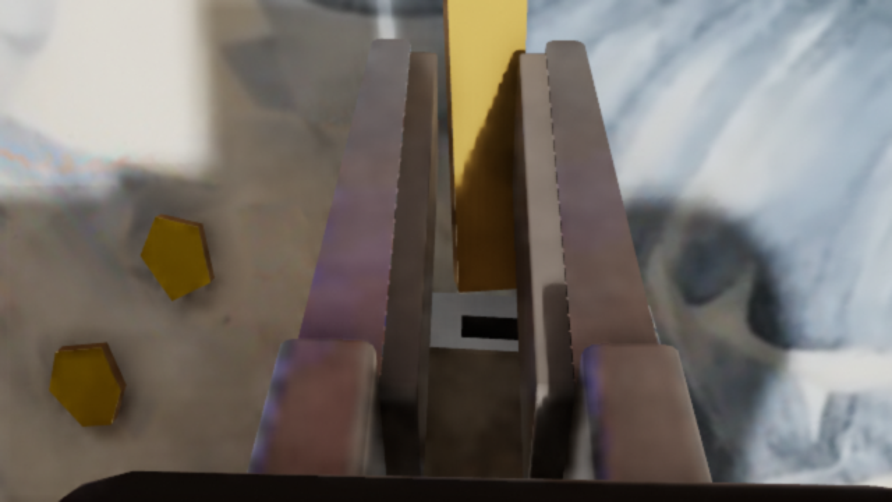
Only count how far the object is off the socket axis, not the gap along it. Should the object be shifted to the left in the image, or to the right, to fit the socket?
It should be shifted to the right.
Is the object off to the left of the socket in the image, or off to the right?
It's off to the left.
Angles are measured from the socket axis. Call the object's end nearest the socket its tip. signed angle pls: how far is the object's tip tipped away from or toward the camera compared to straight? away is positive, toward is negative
-2°
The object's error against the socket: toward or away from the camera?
Toward
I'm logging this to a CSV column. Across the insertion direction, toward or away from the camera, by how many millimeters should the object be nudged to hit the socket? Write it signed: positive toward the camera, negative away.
-3.3
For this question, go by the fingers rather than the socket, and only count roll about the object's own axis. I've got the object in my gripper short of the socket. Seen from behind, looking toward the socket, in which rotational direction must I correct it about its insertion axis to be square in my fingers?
Clockwise
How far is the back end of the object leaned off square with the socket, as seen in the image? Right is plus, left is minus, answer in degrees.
-4°
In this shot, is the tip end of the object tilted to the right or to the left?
It's tilted to the right.
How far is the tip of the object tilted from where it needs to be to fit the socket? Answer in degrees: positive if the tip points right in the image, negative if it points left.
+4°
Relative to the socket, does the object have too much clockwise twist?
No.
